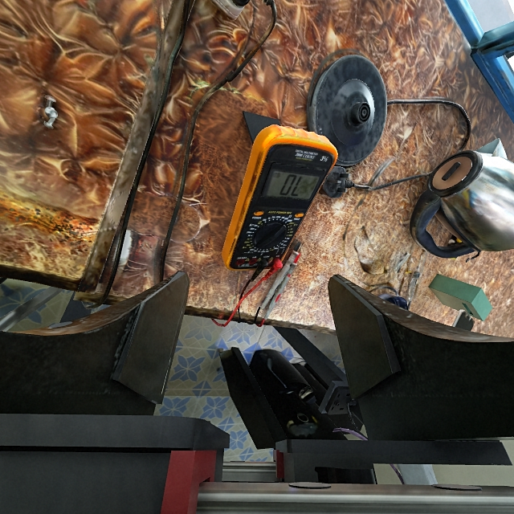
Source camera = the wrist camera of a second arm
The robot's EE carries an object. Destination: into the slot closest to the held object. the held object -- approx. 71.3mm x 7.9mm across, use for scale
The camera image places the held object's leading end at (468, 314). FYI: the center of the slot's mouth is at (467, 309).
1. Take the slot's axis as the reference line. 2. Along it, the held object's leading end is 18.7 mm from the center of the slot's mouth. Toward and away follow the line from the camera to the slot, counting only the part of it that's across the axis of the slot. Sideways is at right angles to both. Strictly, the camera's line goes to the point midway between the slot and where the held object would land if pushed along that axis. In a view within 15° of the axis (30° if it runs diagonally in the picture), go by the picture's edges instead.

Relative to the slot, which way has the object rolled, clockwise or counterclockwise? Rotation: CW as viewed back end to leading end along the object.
Counterclockwise
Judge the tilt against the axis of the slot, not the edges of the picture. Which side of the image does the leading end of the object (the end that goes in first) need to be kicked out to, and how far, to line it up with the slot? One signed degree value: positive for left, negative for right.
-6°
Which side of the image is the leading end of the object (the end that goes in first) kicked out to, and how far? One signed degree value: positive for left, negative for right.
6°
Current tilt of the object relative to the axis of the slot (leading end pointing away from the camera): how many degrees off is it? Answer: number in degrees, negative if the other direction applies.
3
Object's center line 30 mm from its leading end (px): (462, 326)
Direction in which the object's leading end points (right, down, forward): [0.52, -0.85, 0.11]
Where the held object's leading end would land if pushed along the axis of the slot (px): (472, 308)
